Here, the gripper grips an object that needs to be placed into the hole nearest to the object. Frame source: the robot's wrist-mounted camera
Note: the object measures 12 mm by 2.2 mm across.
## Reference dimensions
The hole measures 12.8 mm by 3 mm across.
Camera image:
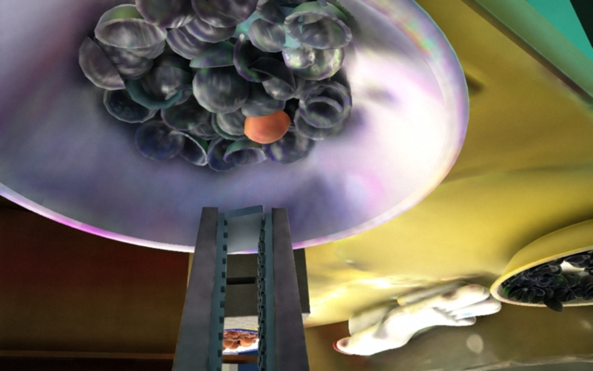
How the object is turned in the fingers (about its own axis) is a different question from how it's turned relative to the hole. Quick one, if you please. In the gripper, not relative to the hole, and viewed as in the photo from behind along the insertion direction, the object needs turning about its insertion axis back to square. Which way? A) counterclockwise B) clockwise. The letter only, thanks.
B
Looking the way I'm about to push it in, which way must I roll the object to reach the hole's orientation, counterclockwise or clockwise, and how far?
Clockwise, 11°.
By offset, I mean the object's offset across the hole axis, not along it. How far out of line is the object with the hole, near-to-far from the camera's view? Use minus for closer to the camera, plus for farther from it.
+3.2 mm
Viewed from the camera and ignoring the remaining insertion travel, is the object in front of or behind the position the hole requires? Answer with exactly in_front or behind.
behind
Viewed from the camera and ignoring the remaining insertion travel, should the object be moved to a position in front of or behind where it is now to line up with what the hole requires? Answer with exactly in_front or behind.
in_front
